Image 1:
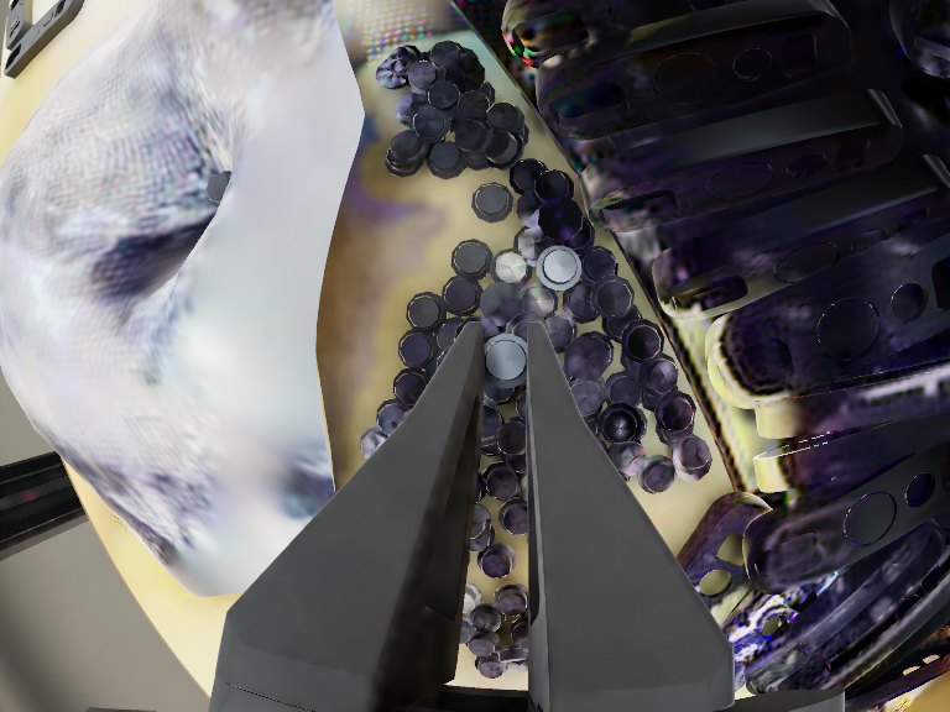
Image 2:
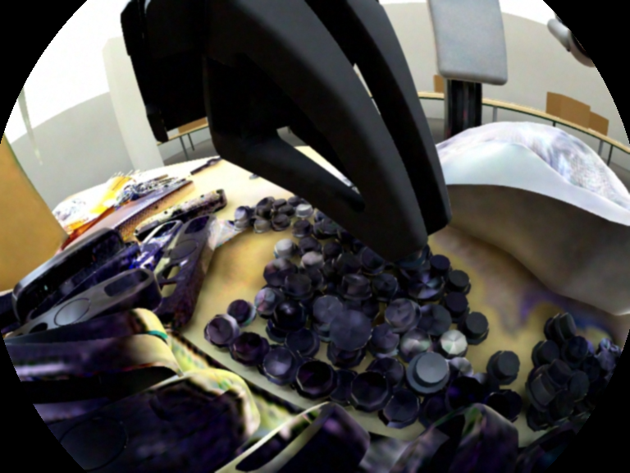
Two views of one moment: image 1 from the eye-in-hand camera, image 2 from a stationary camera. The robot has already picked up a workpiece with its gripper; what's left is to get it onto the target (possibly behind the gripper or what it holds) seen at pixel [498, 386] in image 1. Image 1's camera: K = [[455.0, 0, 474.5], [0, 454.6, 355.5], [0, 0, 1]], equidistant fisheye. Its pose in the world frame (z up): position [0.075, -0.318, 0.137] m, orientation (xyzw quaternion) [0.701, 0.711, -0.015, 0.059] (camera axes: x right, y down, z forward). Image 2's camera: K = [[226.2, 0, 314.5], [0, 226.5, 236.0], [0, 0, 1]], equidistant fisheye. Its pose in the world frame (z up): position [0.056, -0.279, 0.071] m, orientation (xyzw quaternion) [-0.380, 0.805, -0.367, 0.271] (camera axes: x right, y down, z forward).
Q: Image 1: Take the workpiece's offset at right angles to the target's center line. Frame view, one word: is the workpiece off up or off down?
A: up
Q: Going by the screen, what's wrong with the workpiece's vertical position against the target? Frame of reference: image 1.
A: It's high
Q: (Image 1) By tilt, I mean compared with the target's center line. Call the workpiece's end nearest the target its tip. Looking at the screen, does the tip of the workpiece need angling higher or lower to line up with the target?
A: Higher
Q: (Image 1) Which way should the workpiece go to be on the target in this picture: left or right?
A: left
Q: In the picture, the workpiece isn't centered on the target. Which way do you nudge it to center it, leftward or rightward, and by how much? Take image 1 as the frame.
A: Leftward, 3.1 mm
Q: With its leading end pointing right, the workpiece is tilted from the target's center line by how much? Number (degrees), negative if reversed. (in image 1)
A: 0
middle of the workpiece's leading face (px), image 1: [506, 361]
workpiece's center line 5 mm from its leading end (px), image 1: [505, 360]
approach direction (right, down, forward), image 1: [0.10, -0.06, 0.99]
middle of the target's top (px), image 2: [385, 281]
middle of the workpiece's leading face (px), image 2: [404, 252]
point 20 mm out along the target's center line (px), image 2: [387, 239]
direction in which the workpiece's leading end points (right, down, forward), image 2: [0.08, 0.74, 0.67]
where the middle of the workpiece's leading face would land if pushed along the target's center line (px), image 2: [397, 298]
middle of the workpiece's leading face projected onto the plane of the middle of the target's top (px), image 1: [509, 355]
